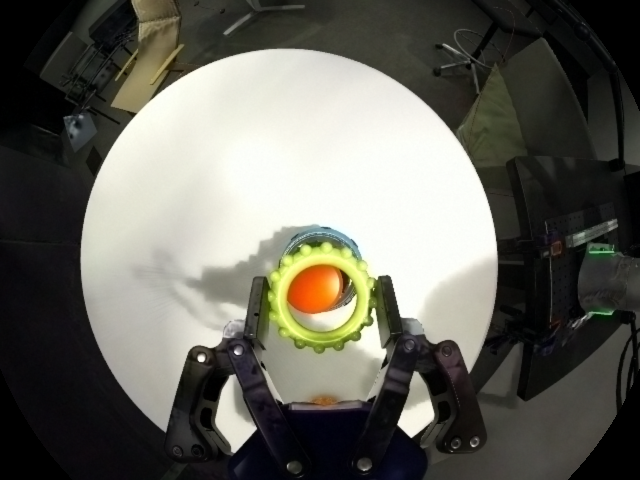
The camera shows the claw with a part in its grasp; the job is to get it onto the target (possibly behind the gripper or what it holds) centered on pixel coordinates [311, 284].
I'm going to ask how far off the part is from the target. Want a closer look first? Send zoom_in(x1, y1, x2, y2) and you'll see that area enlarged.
zoom_in(230, 230, 380, 380)
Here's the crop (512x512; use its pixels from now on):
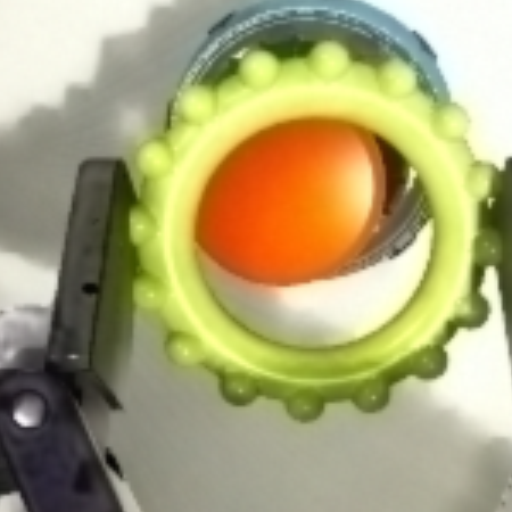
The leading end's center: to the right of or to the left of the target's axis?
right
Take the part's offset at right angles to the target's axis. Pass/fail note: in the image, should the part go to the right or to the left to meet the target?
To the left
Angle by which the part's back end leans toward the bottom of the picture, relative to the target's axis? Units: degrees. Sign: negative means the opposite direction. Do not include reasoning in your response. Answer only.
-1
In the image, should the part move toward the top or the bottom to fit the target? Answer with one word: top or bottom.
top
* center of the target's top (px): (277, 187)
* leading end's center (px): (313, 229)
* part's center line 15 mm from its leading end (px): (316, 245)
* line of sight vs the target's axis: 10°
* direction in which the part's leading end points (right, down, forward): [-0.03, 0.06, 1.00]
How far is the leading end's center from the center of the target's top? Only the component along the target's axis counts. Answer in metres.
Unclear when looking along the axis: probably 0.000 to 0.011 m. A side view would settle it.
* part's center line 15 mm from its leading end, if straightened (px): (308, 246)
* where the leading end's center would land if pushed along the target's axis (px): (314, 225)
